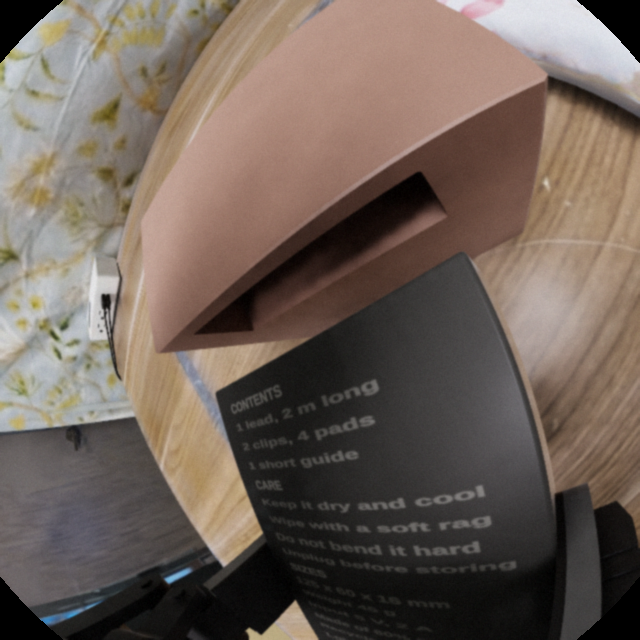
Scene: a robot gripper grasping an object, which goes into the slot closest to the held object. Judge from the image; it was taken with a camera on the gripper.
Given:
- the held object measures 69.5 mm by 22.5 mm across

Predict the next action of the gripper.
Swing the object's tail end 4° away from the viewer, pivoting on its leading end. Roll it 3° clockwise, as seen from its tail end. Move the object 2 mm away from the viewer. Then guide it straight in.

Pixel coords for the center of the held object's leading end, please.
(328, 344)

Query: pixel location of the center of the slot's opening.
(304, 278)

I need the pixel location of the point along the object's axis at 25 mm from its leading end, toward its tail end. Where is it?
(366, 453)

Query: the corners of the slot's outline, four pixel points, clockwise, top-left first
(192, 334), (420, 170), (448, 216), (253, 330)

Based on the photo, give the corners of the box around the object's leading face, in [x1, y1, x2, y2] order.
[213, 247, 484, 391]

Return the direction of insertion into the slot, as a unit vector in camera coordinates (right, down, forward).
[-0.33, -0.92, 0.21]

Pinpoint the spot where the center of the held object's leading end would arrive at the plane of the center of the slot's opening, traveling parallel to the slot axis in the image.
(303, 275)

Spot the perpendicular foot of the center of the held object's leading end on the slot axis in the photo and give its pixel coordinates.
(328, 345)

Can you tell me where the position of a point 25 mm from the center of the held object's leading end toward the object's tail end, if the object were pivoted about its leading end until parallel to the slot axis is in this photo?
(366, 450)
